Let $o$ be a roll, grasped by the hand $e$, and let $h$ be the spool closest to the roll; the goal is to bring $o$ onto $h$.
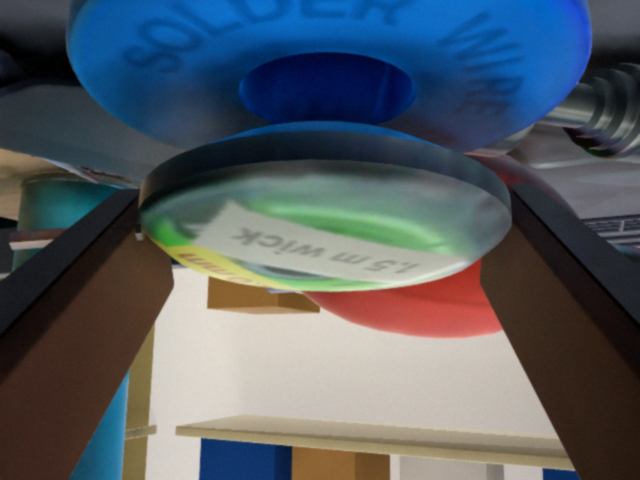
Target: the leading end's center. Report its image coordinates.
(324, 182)
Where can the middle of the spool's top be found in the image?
(327, 97)
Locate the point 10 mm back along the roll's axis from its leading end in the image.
(323, 251)
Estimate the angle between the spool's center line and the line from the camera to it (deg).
65°
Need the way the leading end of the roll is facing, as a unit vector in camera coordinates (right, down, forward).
[0.02, -0.95, 0.30]
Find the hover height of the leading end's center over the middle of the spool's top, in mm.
6.3 mm
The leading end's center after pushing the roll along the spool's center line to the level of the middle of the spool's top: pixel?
(324, 139)
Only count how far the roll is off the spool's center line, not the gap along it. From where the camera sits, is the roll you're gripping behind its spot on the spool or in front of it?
Behind
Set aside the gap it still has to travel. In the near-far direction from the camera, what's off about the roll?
It's too far from the camera.
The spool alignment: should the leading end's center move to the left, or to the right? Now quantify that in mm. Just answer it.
Right, 0.3 mm
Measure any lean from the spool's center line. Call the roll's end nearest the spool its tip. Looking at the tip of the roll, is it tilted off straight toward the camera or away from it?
Away
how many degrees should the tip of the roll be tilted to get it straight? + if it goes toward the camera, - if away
+6°
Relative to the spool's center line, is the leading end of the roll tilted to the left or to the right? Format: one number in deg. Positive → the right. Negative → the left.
0
